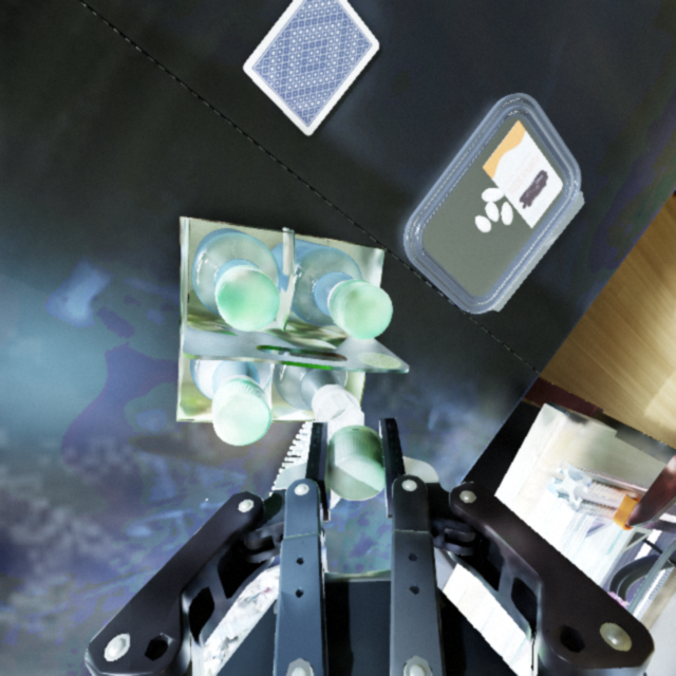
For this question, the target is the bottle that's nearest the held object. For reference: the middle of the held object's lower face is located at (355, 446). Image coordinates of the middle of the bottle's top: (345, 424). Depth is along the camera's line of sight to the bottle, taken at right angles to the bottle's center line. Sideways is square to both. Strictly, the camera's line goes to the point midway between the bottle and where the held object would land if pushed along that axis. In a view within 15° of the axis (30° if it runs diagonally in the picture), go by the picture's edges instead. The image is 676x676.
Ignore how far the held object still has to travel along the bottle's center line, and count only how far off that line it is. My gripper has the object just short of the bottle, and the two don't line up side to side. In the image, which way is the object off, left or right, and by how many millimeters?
Left, 2 mm
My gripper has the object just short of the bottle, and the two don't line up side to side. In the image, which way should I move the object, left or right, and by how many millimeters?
Right, 2 mm
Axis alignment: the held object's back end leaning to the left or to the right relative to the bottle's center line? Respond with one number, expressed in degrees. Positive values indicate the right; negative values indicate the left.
-21
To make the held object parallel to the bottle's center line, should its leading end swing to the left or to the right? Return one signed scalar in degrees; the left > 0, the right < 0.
+21
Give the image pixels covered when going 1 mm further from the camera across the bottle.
1.7
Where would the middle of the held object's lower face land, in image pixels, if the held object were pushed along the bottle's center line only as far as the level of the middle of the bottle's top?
(344, 429)
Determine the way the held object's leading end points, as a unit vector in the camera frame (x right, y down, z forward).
[0.03, -0.44, 0.90]
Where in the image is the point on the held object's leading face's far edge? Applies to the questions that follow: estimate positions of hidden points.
(367, 465)
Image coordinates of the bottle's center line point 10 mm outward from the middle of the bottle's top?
(352, 434)
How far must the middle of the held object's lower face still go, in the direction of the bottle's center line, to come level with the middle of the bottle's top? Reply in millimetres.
16 mm
